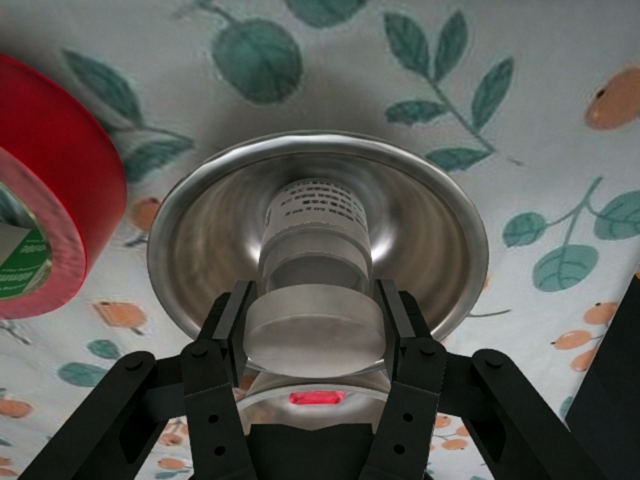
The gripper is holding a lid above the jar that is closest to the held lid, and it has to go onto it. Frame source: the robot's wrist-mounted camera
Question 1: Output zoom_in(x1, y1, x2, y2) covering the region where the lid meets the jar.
zoom_in(210, 200, 410, 400)
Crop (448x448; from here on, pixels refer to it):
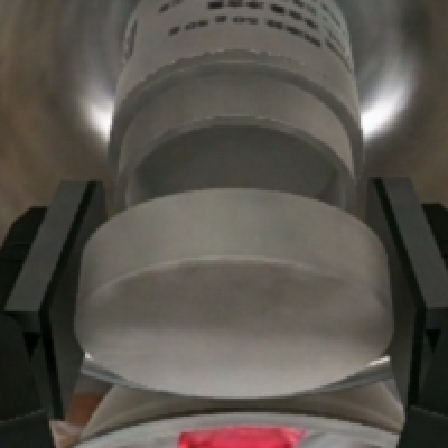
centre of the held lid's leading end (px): (234, 270)
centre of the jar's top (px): (235, 206)
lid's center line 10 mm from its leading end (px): (234, 326)
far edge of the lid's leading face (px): (234, 335)
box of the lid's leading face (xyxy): [82, 187, 386, 335]
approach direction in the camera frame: [0.00, -0.64, 0.77]
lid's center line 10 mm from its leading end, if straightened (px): (234, 320)
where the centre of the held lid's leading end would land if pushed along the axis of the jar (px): (235, 213)
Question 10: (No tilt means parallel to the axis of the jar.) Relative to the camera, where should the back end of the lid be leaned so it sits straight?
Toward the camera
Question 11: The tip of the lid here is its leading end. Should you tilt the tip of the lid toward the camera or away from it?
away
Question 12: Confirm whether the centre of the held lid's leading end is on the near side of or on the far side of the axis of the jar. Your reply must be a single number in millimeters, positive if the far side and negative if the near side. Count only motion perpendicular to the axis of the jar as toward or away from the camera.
+1.8
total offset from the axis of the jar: 1.8 mm
